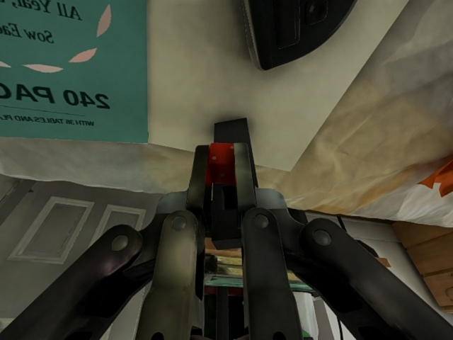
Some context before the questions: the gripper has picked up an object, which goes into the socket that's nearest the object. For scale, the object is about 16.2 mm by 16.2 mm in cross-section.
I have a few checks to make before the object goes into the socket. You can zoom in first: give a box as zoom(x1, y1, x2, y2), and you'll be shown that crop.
zoom(170, 130, 270, 230)
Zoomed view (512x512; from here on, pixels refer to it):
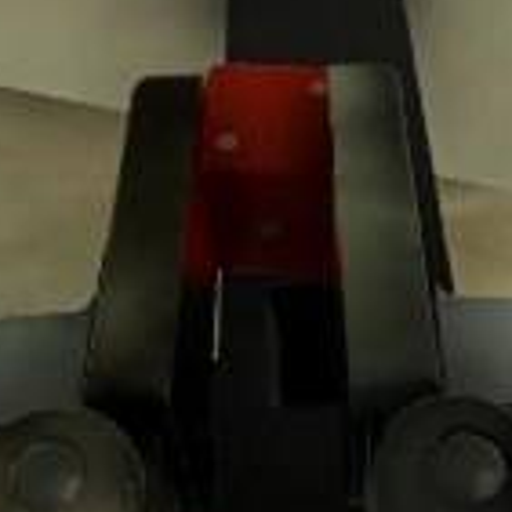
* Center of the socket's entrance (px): (336,337)
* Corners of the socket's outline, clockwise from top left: (265,289), (400,271), (416,391), (267,409)
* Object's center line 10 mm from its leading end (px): (277,157)
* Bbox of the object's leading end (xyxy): [199, 165, 358, 282]
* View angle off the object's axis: 41°
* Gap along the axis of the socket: 22 mm
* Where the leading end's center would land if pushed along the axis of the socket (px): (315,330)
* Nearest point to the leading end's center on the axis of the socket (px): (305,226)
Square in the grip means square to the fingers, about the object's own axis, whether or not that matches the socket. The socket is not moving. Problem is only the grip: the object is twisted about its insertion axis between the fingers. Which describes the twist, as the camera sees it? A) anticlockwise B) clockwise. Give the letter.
B
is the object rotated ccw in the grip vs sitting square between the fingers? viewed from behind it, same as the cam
no
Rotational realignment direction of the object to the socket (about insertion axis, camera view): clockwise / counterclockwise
counterclockwise
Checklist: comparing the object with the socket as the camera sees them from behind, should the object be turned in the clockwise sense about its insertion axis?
No
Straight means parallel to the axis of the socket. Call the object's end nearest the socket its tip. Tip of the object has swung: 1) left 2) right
1
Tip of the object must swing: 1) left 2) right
2
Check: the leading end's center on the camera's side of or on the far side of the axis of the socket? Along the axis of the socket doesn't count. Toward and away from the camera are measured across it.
Far side
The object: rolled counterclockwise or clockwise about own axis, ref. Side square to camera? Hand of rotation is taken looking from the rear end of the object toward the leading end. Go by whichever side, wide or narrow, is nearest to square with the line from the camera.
Clockwise
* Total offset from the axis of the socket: 3 mm
